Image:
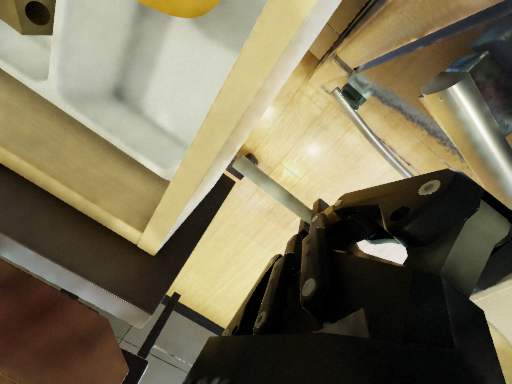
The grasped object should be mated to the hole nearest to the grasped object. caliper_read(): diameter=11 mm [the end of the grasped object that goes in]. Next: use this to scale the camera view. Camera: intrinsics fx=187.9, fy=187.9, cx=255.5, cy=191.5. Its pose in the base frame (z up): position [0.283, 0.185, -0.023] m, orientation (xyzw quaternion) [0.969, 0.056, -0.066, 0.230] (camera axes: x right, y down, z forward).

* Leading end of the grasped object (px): [236, 159]
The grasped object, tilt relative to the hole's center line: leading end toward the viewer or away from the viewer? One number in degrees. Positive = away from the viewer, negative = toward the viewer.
+3.7
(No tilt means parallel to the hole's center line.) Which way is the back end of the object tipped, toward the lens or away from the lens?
Toward the lens
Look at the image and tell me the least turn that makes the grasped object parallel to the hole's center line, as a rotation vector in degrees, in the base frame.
[2, 3, -2]
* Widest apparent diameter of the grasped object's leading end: 16 px
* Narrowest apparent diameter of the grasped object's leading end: 1 px
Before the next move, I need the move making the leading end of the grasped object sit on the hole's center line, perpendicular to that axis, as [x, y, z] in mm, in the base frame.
[-1.9, -2.9, 3.5]
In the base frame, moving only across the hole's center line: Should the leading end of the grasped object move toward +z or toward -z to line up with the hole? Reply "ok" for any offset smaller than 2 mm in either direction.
+z
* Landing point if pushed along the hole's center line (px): [45, 9]
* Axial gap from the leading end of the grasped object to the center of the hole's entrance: 137.6 mm
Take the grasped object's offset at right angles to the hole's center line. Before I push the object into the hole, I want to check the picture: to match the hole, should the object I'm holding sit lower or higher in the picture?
lower
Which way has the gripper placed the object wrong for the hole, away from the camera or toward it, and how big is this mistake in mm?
Away from the camera, 1.8 mm.
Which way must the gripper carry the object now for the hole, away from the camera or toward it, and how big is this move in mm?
Toward the camera, 1.8 mm.
